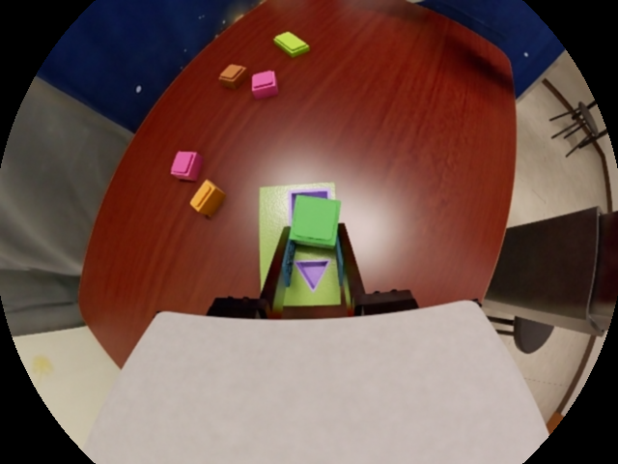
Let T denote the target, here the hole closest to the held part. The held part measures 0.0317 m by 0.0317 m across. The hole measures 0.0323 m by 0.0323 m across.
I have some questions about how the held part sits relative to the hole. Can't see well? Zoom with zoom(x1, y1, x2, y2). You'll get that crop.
zoom(250, 160, 380, 290)
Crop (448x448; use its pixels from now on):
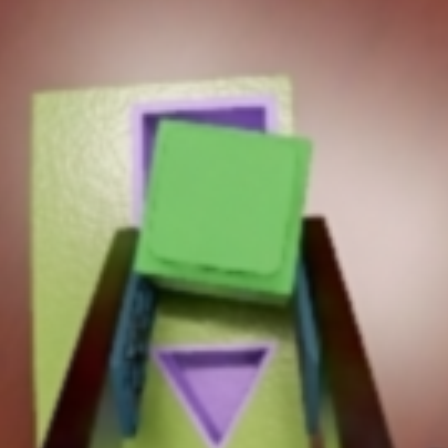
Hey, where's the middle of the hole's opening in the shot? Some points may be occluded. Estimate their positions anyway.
[205, 169]
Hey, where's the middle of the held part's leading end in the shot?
[231, 233]
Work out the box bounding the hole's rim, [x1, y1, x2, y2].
[141, 105, 272, 236]
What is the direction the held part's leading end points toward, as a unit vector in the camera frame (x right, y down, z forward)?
[0.08, 0.13, 0.99]
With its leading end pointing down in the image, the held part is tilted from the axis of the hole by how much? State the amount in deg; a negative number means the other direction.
1
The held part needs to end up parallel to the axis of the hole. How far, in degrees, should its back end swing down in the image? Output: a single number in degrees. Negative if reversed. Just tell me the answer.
1
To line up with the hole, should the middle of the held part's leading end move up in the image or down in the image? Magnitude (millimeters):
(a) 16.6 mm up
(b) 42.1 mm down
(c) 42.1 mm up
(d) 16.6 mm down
a
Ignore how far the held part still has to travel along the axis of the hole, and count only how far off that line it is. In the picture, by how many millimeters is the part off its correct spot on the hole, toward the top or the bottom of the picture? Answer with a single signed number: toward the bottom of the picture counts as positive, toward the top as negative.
+16.6 mm
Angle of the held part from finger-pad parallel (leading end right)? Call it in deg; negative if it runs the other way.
0
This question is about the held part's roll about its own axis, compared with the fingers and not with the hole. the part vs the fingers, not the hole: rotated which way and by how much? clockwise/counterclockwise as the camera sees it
clockwise, 12°
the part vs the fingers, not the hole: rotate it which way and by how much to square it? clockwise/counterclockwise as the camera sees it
counterclockwise, 12°
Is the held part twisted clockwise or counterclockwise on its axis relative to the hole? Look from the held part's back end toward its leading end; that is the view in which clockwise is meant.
clockwise
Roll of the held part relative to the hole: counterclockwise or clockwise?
clockwise
